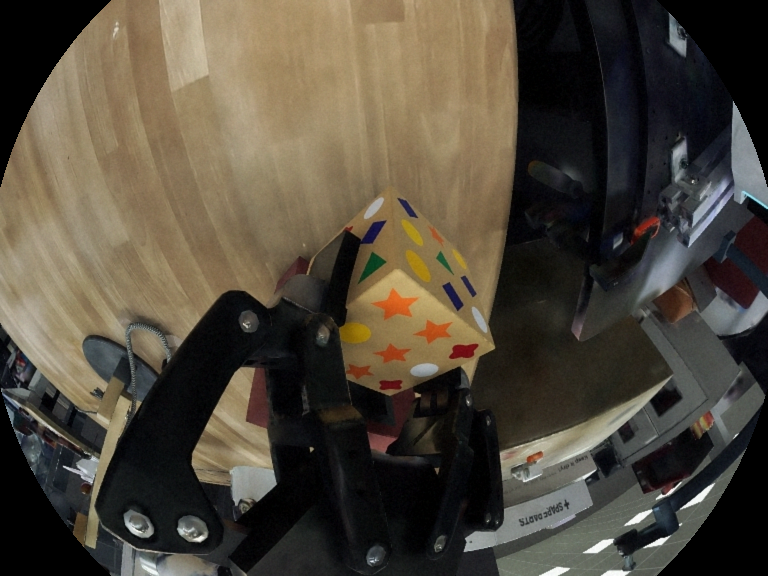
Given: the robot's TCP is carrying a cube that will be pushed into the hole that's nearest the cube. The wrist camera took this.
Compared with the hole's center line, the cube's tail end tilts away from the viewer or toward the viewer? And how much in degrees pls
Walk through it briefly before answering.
If it were straight, the cube would be seen about 57° from end-on
It's seen about 51° from end-on
Its tail end leans 57 - 51 = 6° toward the viewer, so its leading end points away from the viewer
=> 6° toward

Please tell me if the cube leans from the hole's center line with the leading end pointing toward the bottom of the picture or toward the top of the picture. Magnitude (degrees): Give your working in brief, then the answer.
Leading end at [347, 327]
50 mm back along its center line: [430, 270]
If it were straight, that would be at [427, 260]
The difference has a component of 9.8 px toward the bottom of the picture
At about 2.49 px/mm, that's 9.8 / 2.49 = 3.9 mm
Its tail end leans asin(3.9 / 50) = 4° that way, so its leading end points toward the top of the picture
=> 4° up

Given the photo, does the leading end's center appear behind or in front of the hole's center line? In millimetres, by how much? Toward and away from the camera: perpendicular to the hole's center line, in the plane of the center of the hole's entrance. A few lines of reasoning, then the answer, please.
Leading end at [347, 327], hole at [345, 358]
Gap along the axis ≈ 21.1 mm
Pushed straight in, it lands at [321, 348]
Its miss has a component of 12.5 px toward the viewer
Scale that way ≈ 1.15 px/mm
Offset = 12.5 / 1.15 = 10.9 mm
=> 10.9 mm in front

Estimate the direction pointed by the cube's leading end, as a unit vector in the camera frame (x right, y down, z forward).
[-0.71, 0.51, 0.48]

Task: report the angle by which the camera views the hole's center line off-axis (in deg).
53

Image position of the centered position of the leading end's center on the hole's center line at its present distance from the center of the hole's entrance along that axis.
[371, 338]
